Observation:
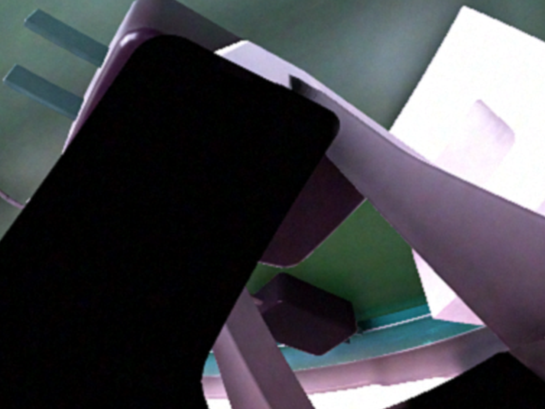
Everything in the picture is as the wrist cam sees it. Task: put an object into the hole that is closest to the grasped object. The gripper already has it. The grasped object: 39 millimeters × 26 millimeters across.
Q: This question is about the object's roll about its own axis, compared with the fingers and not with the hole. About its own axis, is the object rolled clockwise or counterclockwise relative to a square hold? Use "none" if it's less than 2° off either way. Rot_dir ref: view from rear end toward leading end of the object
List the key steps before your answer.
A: Across its leading end, its midline runs from (285, 233) to (374, 137)
Square in the fingers, that would run from (285, 232) to (374, 137)
So it's rolled about 1° counterclockwise
Answer: none
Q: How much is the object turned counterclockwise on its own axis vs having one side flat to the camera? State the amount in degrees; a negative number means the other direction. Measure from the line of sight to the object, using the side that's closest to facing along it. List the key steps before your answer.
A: Across its leading end, its midline runs from (285, 233) to (374, 137)
Square to the camera, that would run from (300, 254) to (352, 123)
So it's rolled about 31° clockwise
Answer: -31
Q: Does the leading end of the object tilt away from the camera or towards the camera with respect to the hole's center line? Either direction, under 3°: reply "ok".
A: Away
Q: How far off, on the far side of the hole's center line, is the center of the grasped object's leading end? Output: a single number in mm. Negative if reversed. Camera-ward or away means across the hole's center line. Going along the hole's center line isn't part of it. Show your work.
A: Leading end at (327, 189), hole at (458, 170)
Gap along the axis ≈ 36.3 mm
Pushed straight in, it lands at (439, 228)
Its miss has a component of 4.3 px towards the camera
Scale that way ≈ 1.98 px/mm
Offset = 4.3 / 1.98 = 2.2 mm
Answer: -2.2
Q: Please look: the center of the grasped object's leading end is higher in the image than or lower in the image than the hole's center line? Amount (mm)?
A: Lower, 17.6 mm
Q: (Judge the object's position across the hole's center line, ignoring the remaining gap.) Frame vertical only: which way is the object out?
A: Toward the bottom
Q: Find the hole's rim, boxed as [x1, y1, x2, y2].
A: [410, 96, 519, 249]
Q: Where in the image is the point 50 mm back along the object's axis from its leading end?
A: (137, 107)
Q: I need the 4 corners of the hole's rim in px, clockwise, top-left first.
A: (477, 96), (519, 136), (432, 249), (410, 194)
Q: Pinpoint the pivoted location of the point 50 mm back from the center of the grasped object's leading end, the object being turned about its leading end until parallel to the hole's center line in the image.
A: (139, 107)
